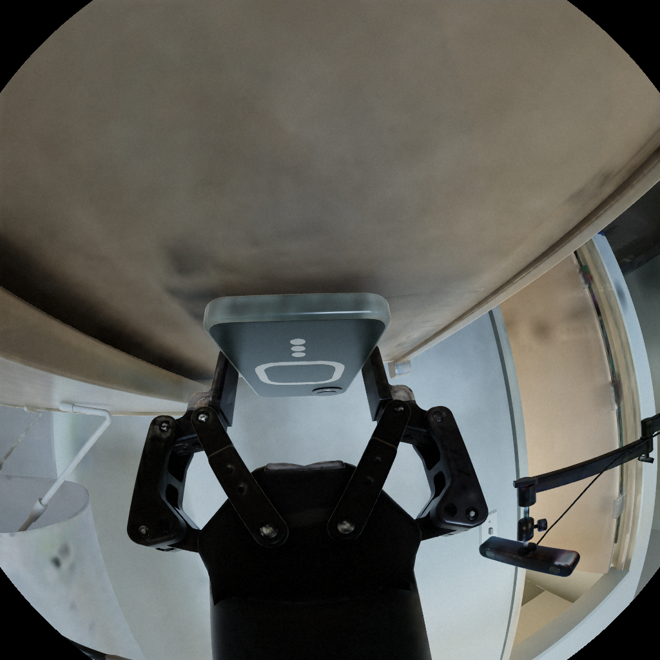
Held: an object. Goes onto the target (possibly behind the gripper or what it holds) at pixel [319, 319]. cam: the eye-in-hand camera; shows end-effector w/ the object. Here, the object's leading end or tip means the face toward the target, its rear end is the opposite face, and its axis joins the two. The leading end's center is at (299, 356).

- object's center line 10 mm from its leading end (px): (300, 372)
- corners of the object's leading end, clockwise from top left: (199, 295), (393, 290), (344, 382), (258, 385)
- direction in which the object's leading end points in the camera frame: [-0.07, -0.91, 0.41]
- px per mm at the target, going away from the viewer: 0.6
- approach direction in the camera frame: [-0.12, -0.95, 0.29]
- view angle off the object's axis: 71°
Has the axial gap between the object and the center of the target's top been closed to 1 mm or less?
no
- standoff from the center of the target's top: 15.1 mm
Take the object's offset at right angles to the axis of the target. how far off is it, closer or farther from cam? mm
farther, 20.1 mm
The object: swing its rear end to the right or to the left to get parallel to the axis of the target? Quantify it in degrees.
3° right
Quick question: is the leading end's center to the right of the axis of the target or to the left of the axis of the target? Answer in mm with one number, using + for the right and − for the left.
-13.5
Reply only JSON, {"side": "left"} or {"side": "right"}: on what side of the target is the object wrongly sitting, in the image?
{"side": "left"}
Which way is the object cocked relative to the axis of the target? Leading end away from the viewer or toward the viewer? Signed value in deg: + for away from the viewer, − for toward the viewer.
7
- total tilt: 7°
